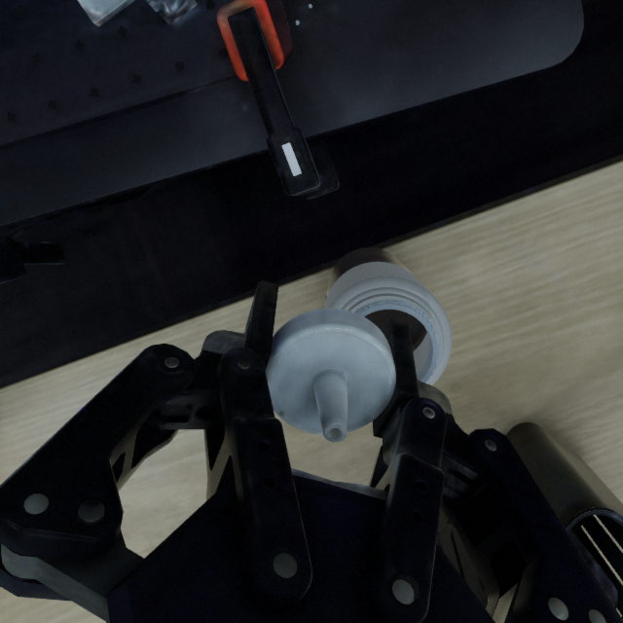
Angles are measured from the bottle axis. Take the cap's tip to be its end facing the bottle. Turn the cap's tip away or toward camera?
away
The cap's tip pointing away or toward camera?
toward
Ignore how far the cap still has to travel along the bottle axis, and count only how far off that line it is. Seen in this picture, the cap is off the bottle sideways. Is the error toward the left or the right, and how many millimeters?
Toward the left, 20 mm
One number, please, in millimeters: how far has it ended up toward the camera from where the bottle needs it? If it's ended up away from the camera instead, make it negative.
+3 mm
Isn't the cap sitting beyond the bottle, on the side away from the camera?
No
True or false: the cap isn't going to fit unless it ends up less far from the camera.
False
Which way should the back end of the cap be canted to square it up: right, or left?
It should be canted left.
